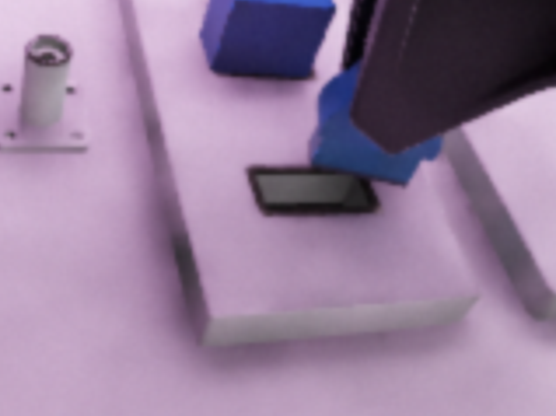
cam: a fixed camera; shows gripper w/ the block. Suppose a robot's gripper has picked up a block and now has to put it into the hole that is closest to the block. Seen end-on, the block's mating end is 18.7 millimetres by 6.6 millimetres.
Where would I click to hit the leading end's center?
(357, 164)

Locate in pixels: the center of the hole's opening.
(314, 189)

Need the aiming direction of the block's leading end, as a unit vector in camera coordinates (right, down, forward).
[-0.33, 0.64, 0.69]

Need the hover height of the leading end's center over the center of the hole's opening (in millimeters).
3

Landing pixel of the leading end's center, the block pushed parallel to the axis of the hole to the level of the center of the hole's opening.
(351, 175)

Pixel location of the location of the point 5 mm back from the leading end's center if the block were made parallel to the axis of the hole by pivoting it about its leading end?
(367, 145)

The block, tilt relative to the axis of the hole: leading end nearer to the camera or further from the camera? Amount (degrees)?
0.9 deg further

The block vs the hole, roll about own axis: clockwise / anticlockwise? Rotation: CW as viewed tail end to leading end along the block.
Clockwise

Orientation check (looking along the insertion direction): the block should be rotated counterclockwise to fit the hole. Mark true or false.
True

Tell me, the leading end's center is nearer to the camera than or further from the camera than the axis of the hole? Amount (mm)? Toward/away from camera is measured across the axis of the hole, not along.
8 mm further
